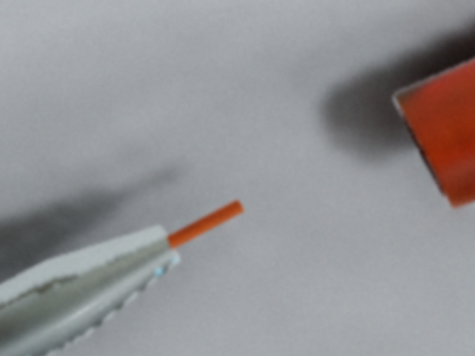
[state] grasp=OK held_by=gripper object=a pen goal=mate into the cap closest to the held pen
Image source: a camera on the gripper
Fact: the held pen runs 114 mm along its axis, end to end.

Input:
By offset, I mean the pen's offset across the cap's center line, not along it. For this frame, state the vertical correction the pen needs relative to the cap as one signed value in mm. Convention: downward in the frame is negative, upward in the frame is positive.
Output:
-1.9 mm
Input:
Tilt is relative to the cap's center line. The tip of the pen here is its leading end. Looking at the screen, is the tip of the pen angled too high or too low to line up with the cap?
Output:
Too high
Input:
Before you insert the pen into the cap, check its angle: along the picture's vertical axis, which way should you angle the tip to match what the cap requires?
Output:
Down
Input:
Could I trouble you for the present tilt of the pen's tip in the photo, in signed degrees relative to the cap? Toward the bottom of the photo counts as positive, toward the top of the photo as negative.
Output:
-5°
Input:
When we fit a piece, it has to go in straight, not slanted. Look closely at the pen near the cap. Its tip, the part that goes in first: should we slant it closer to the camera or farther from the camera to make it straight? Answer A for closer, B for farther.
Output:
A
